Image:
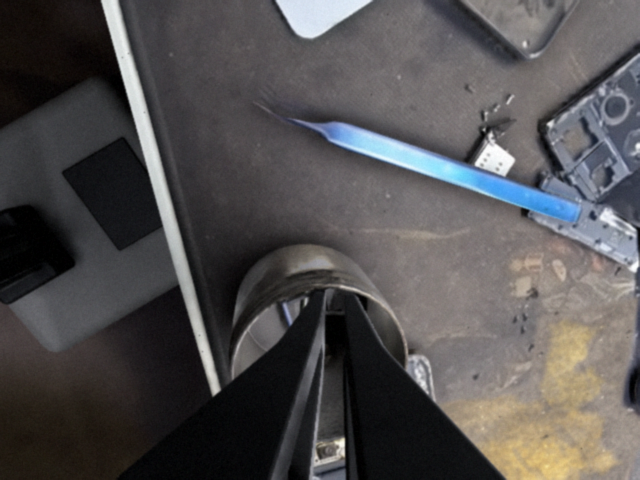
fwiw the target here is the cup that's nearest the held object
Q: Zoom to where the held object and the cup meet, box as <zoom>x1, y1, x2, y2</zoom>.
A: <zoom>120, 50, 490, 420</zoom>
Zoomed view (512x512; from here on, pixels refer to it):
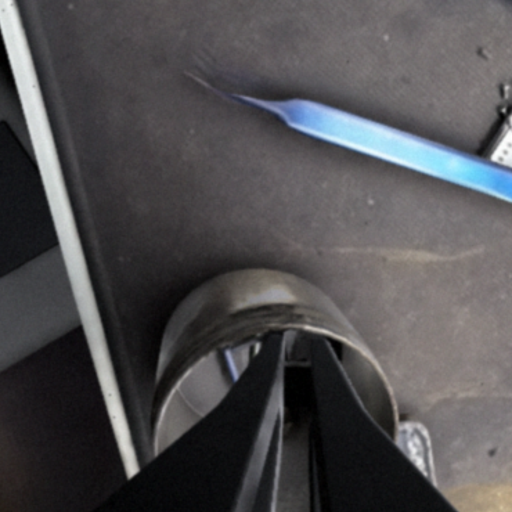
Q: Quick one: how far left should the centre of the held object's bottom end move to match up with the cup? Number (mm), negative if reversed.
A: +8.1
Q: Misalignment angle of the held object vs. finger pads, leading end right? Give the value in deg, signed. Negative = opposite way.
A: -3
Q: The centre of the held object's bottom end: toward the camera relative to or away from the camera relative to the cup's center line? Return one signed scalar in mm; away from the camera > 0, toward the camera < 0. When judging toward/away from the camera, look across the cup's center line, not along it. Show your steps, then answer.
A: Leading end at (297, 381), cup at (279, 440)
Gap along the axis ≈ 1.6 mm
Pushed straight in, it lands at (296, 378)
Its miss has a component of 53.2 px toward the camera
Scale that way ≈ 3.97 px/mm
Offset = 53.2 / 3.97 = 13.4 mm
=> -13.4
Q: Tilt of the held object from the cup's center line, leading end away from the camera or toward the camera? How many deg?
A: 15° away
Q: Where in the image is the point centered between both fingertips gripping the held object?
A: (297, 358)
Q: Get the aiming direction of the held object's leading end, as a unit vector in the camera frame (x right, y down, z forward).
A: [0.02, 0.02, 1.00]
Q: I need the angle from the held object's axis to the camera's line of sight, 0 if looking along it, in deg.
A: 11
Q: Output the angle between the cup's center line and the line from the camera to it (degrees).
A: 31
